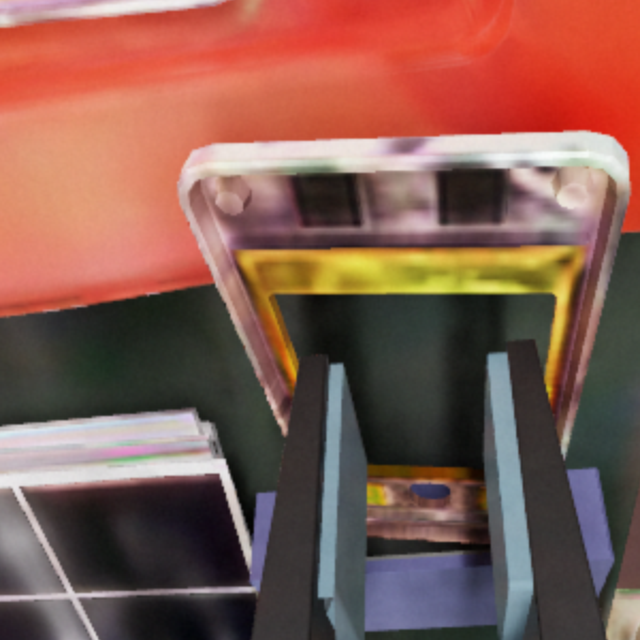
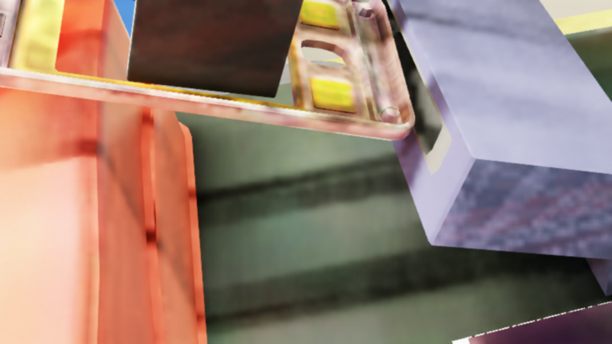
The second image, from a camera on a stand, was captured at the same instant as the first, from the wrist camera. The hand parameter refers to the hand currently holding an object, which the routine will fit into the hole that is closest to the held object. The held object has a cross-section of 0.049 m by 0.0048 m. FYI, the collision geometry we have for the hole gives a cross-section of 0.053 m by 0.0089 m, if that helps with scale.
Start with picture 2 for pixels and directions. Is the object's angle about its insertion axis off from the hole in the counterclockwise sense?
No.

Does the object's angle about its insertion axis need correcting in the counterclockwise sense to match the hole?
Yes.

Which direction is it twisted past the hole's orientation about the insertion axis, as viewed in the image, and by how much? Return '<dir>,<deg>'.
clockwise,7

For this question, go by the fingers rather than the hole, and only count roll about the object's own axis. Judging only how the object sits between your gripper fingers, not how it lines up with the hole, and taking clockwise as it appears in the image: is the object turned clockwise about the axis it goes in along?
Yes

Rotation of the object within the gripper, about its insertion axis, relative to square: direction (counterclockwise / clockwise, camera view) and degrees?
clockwise, 6°

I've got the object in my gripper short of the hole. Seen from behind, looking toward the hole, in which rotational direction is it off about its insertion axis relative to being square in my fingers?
Clockwise

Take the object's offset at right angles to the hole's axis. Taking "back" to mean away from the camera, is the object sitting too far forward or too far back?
too far back

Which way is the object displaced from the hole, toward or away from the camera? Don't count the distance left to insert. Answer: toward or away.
away

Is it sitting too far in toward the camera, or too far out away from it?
Too far out away from it

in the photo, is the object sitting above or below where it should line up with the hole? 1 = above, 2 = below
1
